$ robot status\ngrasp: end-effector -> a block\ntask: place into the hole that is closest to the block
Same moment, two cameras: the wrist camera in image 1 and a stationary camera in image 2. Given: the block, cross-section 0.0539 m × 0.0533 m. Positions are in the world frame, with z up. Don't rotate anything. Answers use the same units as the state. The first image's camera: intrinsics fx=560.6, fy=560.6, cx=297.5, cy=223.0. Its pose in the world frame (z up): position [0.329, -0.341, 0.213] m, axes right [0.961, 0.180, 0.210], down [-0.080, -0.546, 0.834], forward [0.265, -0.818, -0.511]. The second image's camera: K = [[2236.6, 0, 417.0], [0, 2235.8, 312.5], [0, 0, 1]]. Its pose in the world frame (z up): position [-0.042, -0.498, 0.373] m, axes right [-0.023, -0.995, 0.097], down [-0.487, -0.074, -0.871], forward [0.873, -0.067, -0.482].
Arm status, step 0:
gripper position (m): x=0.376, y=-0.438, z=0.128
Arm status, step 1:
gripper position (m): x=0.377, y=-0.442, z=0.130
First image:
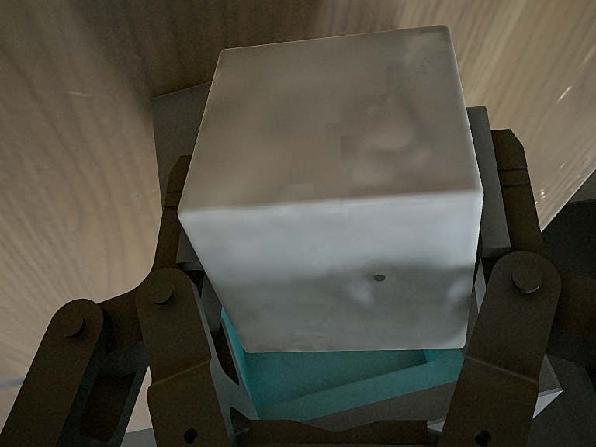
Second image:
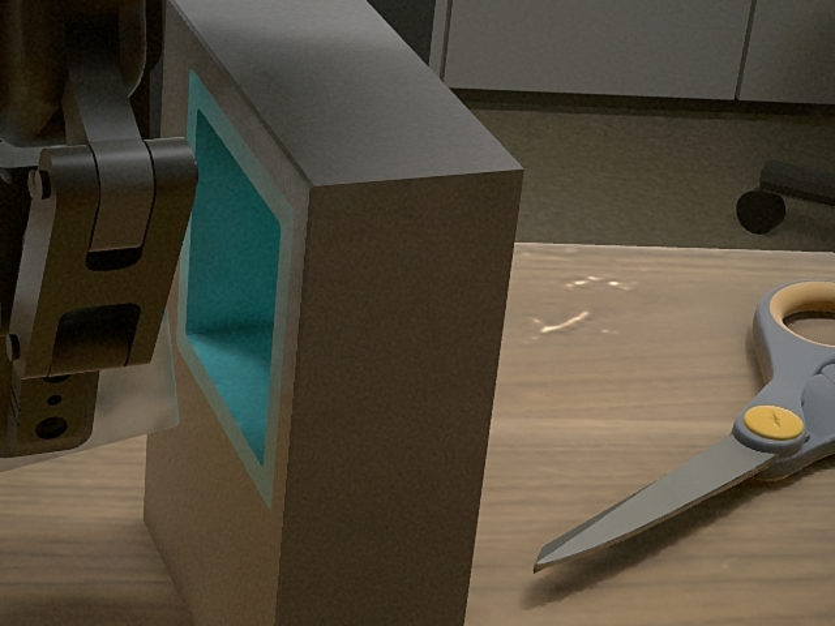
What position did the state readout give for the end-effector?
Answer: x=0.377, y=-0.442, z=0.130

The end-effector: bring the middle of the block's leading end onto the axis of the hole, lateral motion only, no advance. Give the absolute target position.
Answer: x=0.365, y=-0.446, z=0.129

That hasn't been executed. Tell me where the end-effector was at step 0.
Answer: x=0.376, y=-0.438, z=0.128

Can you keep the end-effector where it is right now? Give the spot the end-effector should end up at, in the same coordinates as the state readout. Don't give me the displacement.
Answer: x=0.377, y=-0.442, z=0.130
